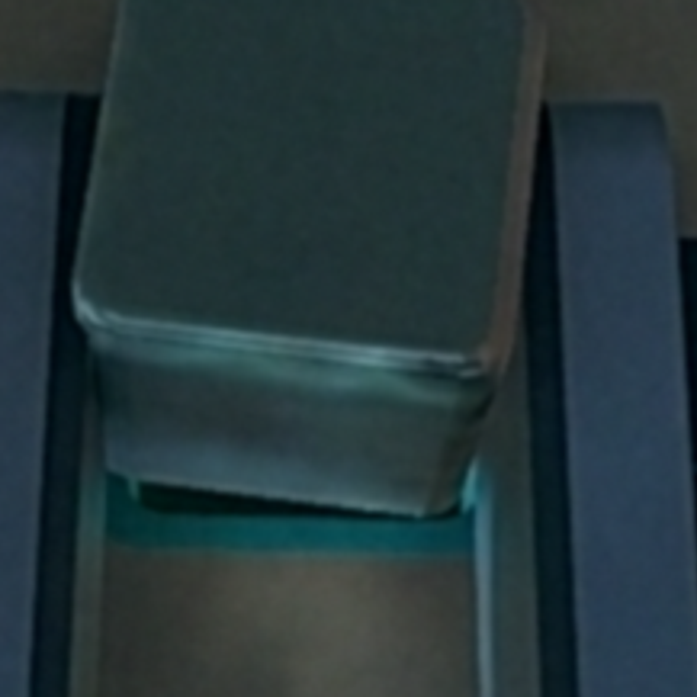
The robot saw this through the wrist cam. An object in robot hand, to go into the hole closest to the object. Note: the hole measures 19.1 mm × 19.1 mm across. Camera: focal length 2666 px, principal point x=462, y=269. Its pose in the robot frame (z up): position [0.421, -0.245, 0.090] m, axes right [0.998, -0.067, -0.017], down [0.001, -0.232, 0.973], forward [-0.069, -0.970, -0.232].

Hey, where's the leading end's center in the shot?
x=298, y=327

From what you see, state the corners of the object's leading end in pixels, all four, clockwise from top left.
x=143, y=136, x=498, y=184, x=460, y=526, x=87, y=478

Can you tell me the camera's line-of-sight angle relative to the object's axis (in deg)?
19

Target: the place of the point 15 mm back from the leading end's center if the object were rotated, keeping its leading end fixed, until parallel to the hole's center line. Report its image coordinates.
x=304, y=255

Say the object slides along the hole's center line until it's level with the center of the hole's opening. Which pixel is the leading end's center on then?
x=294, y=383

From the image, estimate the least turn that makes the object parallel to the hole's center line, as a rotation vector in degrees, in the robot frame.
[7, -1, 1]

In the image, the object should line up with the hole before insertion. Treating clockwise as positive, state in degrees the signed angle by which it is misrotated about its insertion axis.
+6°

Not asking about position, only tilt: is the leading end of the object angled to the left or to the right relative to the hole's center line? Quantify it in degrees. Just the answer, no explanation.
1° left

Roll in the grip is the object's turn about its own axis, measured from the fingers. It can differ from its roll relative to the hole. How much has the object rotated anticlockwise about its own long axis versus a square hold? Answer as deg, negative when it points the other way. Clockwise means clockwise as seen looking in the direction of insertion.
-7

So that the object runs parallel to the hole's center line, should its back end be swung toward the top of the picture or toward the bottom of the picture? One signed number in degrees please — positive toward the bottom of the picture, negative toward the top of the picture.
7

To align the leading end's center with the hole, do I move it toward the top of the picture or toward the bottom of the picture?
up

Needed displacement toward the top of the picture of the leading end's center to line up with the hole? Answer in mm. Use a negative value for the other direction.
2

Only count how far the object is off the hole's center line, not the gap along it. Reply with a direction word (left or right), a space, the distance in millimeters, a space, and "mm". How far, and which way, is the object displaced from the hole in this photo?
left 1 mm

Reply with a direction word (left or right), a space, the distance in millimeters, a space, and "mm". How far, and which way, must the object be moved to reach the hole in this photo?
right 1 mm

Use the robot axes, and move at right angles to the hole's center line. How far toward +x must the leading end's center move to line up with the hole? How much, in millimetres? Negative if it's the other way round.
1

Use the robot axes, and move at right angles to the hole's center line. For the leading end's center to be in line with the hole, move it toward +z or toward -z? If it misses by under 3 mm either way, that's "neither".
neither
